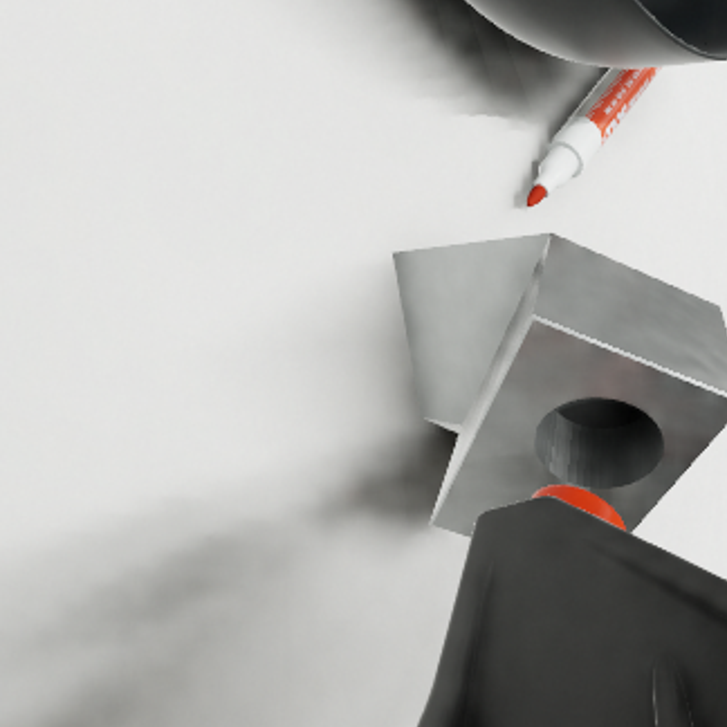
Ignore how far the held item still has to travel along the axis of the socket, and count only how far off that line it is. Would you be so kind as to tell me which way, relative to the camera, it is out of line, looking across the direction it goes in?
Toward the camera

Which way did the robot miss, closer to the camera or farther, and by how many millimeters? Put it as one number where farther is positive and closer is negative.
-1.3 mm

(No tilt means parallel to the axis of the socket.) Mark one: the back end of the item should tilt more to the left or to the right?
right

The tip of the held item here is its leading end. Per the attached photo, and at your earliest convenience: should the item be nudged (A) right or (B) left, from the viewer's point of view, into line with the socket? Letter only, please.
A

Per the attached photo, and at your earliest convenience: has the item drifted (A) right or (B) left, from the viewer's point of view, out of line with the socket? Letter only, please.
B
